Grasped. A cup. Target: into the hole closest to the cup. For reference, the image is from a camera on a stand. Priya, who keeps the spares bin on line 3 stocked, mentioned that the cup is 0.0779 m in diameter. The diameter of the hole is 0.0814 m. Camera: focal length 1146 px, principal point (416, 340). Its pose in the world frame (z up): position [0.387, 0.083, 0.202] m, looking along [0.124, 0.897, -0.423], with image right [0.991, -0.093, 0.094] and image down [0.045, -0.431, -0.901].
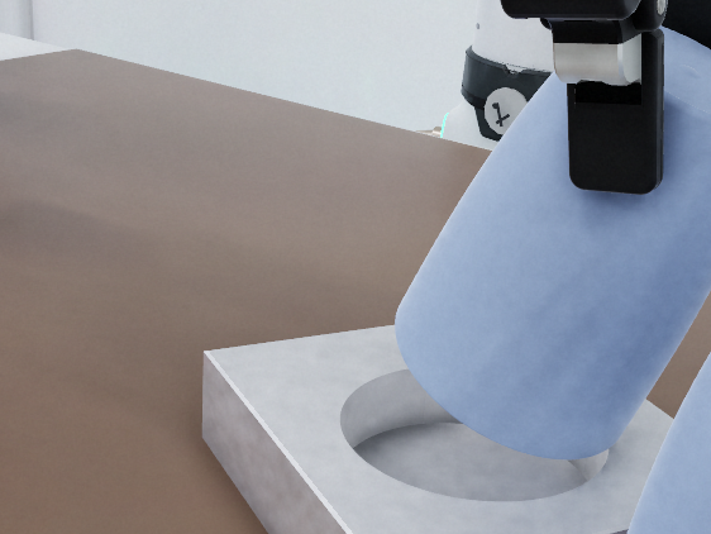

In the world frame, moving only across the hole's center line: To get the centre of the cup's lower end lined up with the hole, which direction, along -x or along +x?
-x
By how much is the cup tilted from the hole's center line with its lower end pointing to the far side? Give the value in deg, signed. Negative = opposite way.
+10
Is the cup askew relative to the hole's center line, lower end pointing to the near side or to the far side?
far side
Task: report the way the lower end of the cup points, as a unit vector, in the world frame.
[-0.28, 0.23, -0.93]
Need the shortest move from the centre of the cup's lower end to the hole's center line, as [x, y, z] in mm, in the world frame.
[-11.1, -9.9, 0.0]
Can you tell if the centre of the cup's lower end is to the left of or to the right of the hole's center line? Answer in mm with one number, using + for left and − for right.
-9
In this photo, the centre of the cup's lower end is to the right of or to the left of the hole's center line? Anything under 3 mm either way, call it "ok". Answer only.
right
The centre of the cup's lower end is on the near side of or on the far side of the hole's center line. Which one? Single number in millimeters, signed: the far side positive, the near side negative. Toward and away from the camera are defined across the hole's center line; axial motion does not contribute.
+12
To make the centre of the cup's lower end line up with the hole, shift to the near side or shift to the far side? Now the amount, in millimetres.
12 mm to the near side
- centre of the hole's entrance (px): (474, 426)
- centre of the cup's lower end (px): (511, 365)
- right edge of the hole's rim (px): (608, 445)
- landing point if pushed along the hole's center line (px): (505, 412)
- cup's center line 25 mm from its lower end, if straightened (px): (522, 290)
